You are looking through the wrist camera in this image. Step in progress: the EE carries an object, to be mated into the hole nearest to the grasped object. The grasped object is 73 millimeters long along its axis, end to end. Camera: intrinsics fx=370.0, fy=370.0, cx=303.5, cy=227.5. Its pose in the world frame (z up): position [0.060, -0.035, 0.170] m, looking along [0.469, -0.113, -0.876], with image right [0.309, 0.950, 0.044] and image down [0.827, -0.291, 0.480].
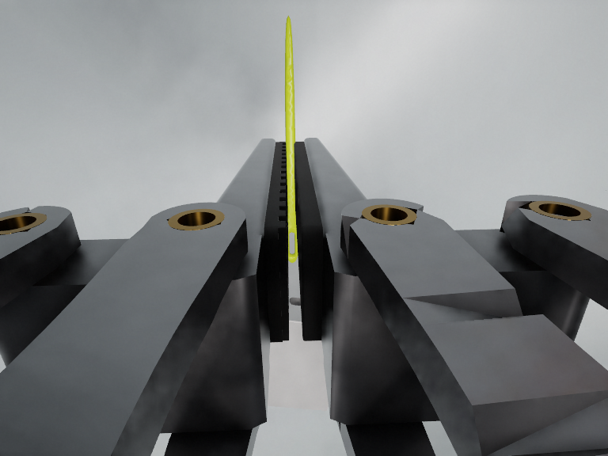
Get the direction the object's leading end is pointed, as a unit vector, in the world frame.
[0.95, -0.31, 0.01]

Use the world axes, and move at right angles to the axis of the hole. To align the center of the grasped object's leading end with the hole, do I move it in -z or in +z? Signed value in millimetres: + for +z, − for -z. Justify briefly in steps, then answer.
Move right ≈ 4.8 mm, along [0.48, 0.86, 0.16]
Move away from the camera ≈ 3.8 mm, along [0.08, 0.14, -0.99]
z: 4.8 × 0.16 + 3.8 × -0.99 = -3.0 mm
Answer: -3.0

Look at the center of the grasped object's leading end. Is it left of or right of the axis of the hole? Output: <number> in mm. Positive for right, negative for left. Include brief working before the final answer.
Leading end at x=292, y=262, hole at x=297, y=301
Gap along the axis ≈ 19.0 mm
Pushed straight in, it lands at x=283, y=305
Its miss has a component of 13.1 px left
Scale that way ≈ 2.71 px/mm
Offset = 13.1 / 2.71 = 4.8 mm
Answer: -4.8

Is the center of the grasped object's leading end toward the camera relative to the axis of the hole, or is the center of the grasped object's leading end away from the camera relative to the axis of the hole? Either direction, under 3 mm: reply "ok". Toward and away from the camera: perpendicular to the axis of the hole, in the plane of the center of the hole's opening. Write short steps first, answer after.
Leading end at x=292, y=262, hole at x=297, y=301
Gap along the axis ≈ 19.0 mm
Pushed straight in, it lands at x=283, y=305
Its miss has a component of 6.6 px toward the camera
Scale that way ≈ 1.75 px/mm
Offset = 6.6 / 1.75 = 3.8 mm
Answer: toward

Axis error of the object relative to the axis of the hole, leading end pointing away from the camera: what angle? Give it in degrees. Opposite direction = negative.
+1

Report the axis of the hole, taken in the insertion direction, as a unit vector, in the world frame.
[0.87, -0.49, 0.00]

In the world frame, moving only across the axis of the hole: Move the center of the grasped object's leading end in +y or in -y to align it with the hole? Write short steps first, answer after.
Move right ≈ 4.8 mm, along [0.48, 0.86, 0.16]
Move away from the camera ≈ 3.8 mm, along [0.08, 0.14, -0.99]
y: 4.8 × 0.86 + 3.8 × 0.14 = 4.7 mm
Answer: +y
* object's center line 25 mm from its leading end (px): x=291, y=194
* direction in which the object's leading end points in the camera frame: [0.00, 0.88, 0.47]
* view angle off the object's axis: 56°
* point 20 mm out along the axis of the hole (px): x=307, y=257
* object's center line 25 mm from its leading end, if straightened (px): x=306, y=195
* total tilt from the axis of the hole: 11°
